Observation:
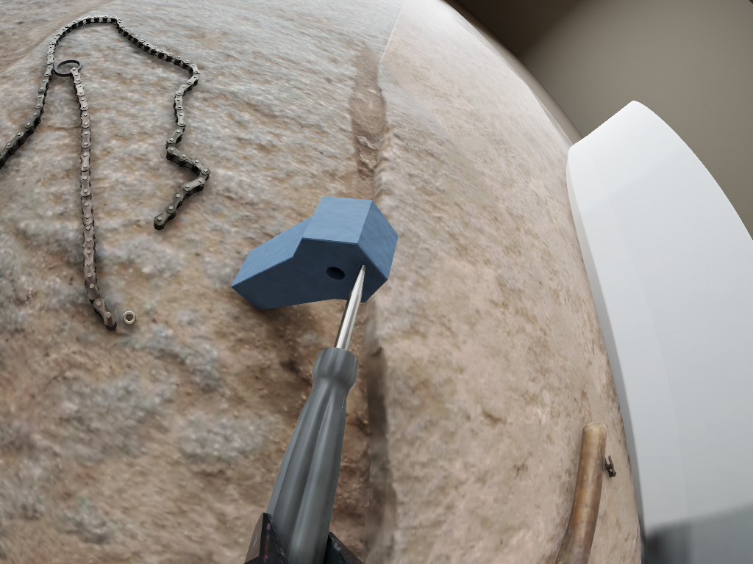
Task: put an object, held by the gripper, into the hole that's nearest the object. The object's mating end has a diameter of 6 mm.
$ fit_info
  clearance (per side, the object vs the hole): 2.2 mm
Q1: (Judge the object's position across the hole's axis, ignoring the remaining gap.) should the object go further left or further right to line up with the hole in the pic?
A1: further left

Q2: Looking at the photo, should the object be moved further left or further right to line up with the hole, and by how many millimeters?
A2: Further left, 12 mm

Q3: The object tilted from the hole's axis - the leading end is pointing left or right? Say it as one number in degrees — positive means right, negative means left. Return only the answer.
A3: -1

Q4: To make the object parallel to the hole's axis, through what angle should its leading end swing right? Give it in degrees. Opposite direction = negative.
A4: 1

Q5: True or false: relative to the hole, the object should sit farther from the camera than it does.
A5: True

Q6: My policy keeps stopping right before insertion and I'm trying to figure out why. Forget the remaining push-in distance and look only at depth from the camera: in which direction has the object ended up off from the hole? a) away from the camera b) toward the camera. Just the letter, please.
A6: b

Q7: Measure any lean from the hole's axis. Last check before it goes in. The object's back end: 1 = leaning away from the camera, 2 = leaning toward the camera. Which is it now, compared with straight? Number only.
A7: 2

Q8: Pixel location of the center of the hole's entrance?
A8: [335, 273]

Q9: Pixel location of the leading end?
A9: [363, 266]

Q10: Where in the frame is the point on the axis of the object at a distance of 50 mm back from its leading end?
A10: [340, 352]

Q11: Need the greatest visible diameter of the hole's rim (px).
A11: 19 px

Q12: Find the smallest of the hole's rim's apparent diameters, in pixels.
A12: 11 px

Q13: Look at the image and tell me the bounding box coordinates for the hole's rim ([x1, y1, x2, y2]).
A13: [326, 266, 344, 279]

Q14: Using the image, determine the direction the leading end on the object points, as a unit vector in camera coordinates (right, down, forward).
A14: [0.16, -0.71, 0.68]

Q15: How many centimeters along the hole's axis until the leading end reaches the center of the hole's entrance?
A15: 0.1 cm

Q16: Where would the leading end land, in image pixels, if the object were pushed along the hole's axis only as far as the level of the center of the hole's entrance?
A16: [363, 264]

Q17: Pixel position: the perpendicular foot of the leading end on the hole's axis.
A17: [334, 275]
